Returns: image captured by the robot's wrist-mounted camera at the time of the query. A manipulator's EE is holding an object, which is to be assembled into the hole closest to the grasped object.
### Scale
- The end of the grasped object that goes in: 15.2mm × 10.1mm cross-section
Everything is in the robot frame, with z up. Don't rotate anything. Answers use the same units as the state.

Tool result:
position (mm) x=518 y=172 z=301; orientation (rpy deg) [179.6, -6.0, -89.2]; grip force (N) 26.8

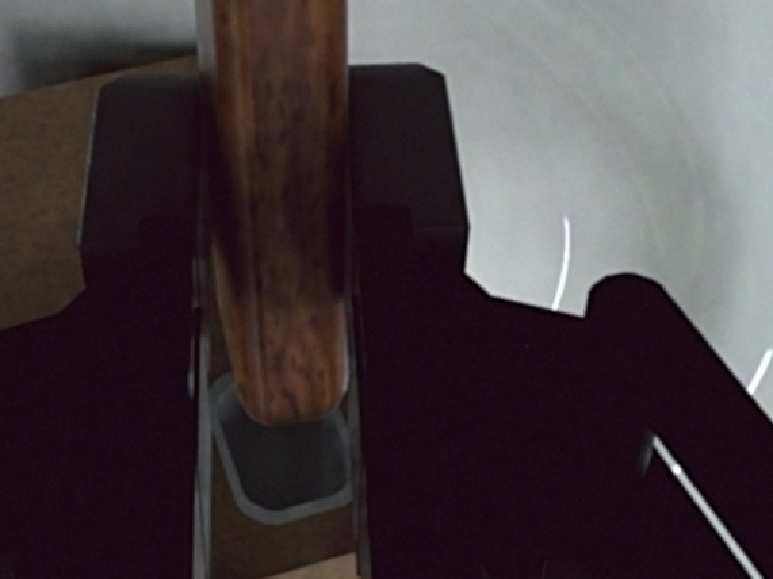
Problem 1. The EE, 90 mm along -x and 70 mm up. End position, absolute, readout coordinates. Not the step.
x=428 y=172 z=371
